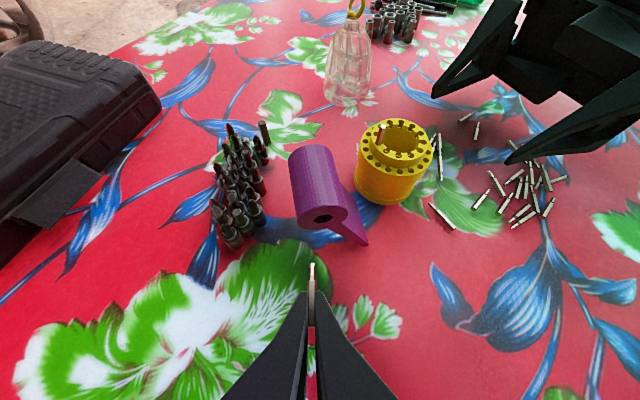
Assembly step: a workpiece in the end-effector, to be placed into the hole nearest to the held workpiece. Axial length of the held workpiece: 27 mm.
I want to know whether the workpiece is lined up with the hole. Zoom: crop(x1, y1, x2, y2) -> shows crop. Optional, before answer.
crop(250, 200, 410, 360)
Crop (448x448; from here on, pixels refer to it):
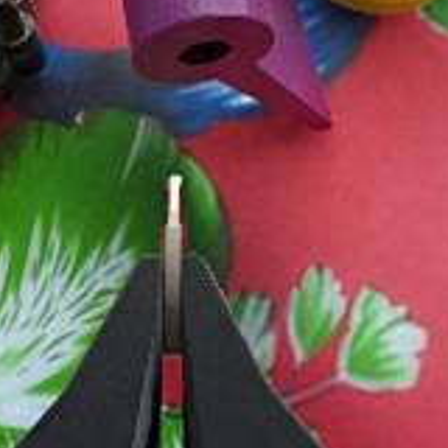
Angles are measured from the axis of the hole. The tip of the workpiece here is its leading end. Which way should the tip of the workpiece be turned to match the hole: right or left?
Left
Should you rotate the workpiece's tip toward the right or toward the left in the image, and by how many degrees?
Toward the left, 10.3°
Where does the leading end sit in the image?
(174, 176)
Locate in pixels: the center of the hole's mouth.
(204, 53)
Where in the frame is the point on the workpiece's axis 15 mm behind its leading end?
(173, 269)
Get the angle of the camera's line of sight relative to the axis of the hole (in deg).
64.9
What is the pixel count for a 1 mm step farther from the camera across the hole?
2.4
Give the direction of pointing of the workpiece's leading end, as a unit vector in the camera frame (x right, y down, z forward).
[0.00, -0.84, 0.55]
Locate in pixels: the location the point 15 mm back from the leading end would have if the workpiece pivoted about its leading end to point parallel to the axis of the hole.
(190, 269)
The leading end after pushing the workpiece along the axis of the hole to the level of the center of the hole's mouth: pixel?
(155, 67)
